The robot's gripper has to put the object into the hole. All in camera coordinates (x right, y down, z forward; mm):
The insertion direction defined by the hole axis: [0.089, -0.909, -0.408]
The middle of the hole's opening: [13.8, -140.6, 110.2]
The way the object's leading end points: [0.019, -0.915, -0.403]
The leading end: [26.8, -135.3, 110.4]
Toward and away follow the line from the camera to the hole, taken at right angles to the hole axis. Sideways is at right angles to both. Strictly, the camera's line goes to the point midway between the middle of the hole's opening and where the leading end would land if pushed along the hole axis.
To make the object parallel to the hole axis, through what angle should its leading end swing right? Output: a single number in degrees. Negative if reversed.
4
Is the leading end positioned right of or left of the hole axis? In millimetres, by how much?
13.4 mm right
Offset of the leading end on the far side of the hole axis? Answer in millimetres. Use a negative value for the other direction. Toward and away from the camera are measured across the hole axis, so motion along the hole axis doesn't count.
-0.9
